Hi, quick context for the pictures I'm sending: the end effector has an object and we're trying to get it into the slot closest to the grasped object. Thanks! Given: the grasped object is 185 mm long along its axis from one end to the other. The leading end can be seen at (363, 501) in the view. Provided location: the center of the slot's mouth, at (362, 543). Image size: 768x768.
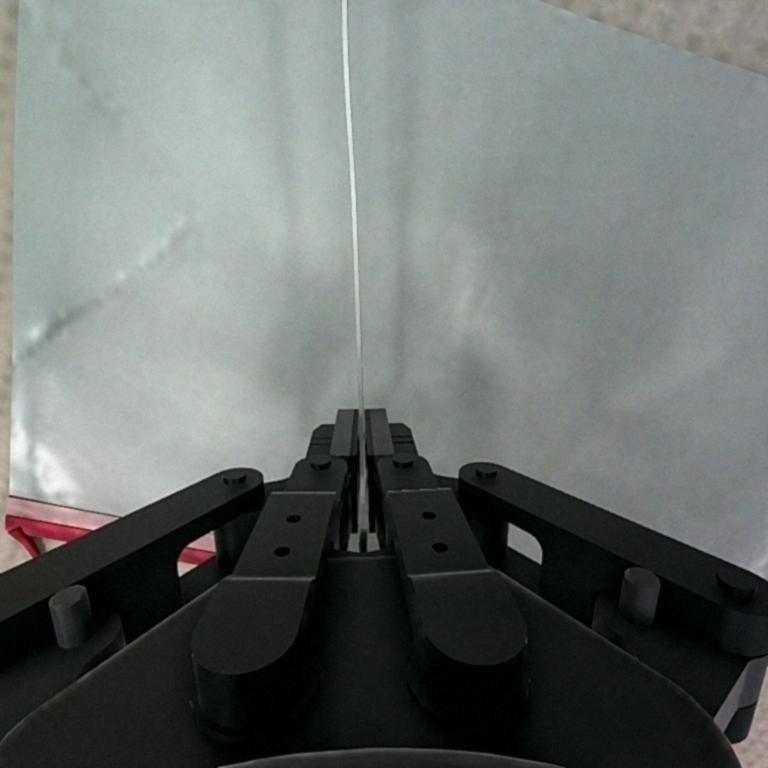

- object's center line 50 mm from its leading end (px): (358, 358)
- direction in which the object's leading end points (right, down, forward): [0.01, 0.94, 0.33]
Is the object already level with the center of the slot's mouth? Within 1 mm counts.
no
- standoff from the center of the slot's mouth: 18.9 mm
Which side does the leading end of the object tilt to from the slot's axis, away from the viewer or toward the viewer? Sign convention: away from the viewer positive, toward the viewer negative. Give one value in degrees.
0
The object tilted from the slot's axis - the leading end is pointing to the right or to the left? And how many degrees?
right, 1°
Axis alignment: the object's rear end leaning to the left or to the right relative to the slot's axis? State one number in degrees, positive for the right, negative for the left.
-1
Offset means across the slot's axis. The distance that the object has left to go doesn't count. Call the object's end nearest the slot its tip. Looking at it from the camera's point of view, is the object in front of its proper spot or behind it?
front
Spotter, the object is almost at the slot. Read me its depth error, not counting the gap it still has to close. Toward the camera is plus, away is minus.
+2.6 mm
